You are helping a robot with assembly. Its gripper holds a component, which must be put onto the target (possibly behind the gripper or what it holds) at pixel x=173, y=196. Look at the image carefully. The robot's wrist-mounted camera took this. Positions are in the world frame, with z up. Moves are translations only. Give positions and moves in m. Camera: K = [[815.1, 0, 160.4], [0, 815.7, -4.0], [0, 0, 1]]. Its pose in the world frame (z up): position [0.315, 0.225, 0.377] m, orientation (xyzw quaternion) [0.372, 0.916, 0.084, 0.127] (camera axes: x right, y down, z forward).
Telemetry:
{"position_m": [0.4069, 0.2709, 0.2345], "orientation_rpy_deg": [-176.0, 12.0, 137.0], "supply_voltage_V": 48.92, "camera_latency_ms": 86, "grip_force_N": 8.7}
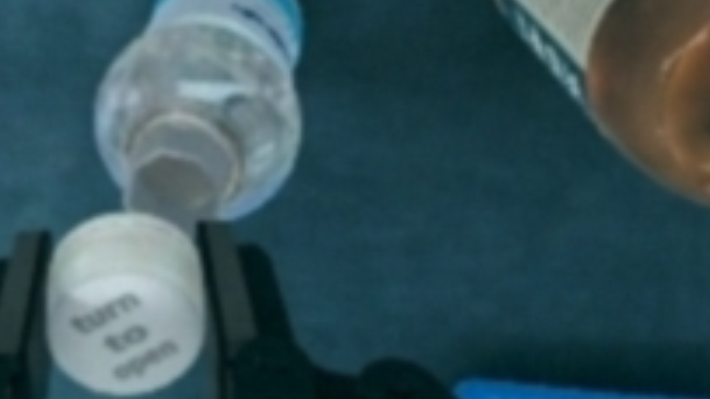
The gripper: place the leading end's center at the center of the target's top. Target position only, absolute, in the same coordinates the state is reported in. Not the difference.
[0.4039, 0.2739, 0.2004]
